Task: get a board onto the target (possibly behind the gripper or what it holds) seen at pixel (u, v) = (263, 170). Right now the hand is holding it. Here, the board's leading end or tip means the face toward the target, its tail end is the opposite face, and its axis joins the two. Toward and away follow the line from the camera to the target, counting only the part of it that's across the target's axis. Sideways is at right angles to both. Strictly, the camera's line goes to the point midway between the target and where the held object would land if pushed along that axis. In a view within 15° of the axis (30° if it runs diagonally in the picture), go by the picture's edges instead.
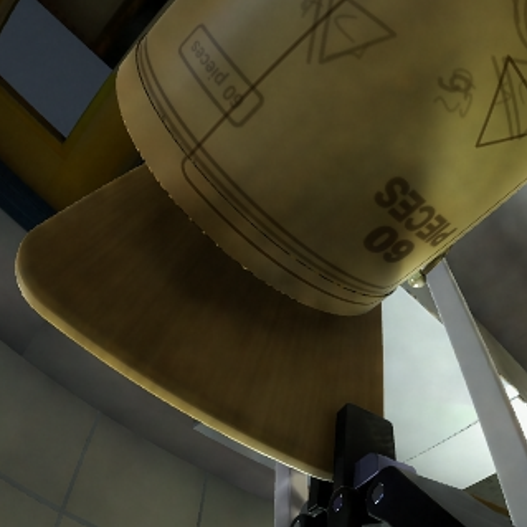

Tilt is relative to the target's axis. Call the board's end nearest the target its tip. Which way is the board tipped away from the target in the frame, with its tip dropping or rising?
rising
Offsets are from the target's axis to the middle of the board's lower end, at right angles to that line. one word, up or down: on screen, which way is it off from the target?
down
